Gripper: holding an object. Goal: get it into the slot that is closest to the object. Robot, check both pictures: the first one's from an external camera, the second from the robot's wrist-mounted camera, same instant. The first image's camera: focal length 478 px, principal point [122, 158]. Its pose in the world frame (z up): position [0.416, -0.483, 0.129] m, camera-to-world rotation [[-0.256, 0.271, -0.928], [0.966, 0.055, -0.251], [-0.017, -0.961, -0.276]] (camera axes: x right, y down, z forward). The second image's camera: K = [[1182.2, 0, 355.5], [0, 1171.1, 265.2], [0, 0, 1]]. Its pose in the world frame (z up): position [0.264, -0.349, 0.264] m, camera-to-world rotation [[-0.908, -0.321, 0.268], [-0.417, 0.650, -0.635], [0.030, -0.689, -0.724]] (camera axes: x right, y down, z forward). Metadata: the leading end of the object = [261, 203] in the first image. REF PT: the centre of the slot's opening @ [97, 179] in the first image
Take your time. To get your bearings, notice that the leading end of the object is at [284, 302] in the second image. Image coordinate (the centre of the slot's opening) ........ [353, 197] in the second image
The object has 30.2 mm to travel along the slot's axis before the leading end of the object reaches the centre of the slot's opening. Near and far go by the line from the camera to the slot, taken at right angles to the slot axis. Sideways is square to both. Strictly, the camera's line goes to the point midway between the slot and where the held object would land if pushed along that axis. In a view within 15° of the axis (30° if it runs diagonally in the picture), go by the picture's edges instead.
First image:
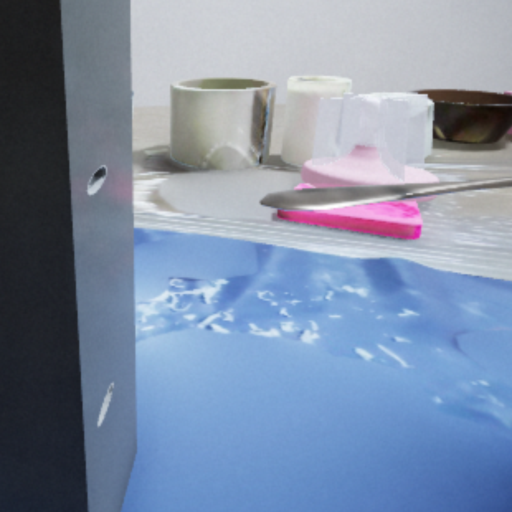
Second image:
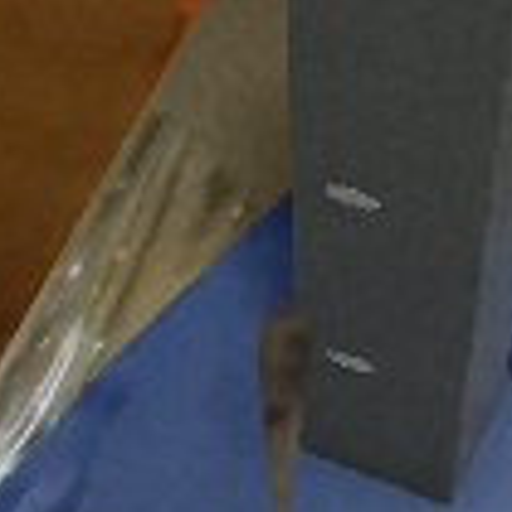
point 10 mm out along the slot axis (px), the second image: [331, 228]
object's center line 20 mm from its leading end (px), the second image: [283, 387]
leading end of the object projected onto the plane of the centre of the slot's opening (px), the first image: [97, 190]
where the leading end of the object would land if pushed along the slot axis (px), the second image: [351, 204]
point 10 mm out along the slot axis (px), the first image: [149, 183]
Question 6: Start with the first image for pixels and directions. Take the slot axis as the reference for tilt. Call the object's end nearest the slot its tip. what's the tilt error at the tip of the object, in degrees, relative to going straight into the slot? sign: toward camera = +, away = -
+25°
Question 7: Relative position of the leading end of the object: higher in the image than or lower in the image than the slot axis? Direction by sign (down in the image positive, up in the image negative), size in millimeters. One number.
2.1
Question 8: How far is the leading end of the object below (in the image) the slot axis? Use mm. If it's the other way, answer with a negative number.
2.1
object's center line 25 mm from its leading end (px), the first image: [385, 192]
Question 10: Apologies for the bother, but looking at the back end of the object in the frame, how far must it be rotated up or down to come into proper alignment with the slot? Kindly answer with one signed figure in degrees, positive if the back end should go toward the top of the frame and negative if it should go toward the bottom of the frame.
-8°
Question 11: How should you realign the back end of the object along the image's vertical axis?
Tilt it down
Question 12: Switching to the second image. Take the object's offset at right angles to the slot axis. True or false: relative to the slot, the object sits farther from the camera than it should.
True
